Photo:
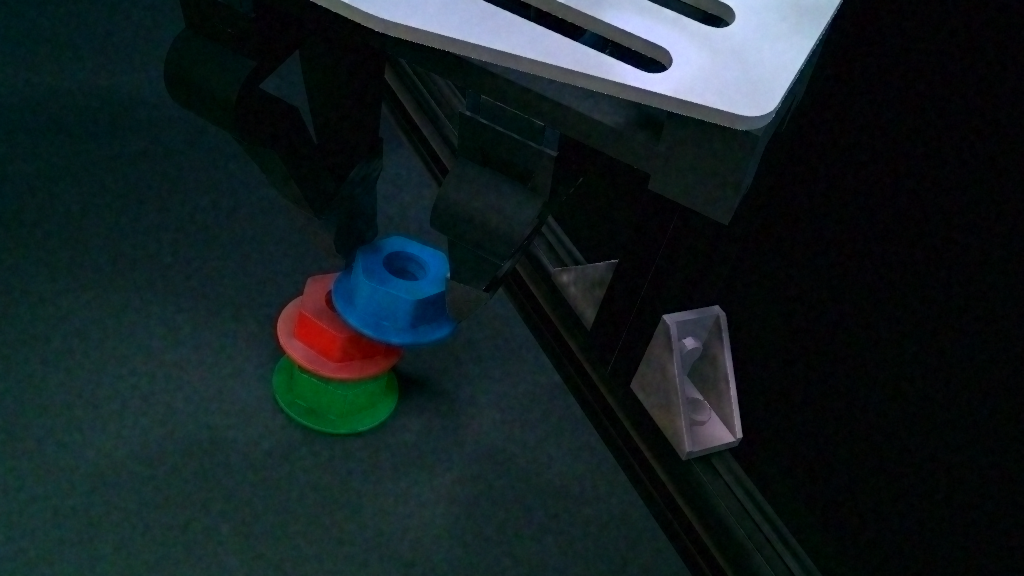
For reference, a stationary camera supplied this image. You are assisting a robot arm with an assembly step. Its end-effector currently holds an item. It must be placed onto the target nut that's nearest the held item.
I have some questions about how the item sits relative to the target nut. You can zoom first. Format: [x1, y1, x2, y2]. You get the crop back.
[300, 180, 570, 450]
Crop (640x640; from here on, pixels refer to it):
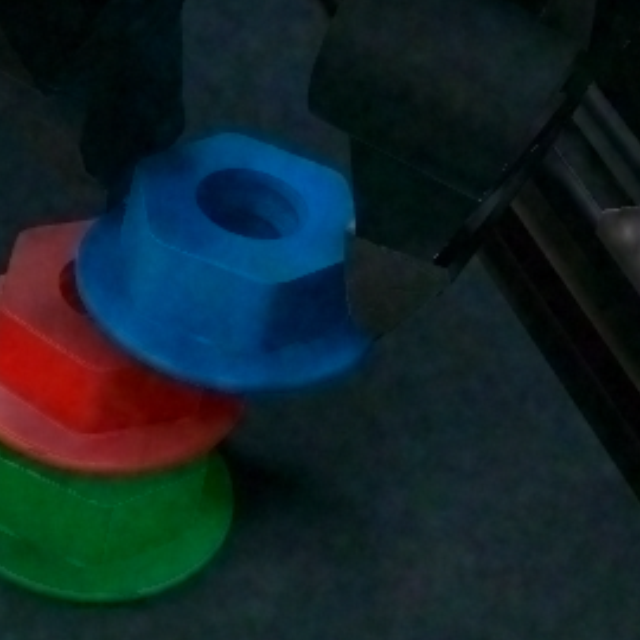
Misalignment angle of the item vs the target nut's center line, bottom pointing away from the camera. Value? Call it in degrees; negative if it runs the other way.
-4
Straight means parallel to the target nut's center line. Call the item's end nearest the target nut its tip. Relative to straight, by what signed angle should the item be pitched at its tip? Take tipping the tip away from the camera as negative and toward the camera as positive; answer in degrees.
-4°
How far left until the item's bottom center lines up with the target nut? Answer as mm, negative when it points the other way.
12.5
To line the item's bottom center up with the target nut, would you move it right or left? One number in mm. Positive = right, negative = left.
-12.5
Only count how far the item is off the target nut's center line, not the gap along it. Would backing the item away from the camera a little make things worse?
No
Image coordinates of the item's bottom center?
(229, 294)
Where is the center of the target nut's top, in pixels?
(114, 287)
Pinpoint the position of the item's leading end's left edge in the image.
(75, 259)
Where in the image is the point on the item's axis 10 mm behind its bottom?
(247, 223)
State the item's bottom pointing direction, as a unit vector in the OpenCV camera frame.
[-0.26, 0.78, 0.58]
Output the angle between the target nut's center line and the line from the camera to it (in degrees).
48°
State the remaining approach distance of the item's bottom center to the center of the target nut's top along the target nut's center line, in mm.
4.1 mm
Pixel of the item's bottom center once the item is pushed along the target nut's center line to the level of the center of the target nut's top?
(222, 321)
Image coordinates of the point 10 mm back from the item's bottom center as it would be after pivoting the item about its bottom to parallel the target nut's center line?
(245, 227)
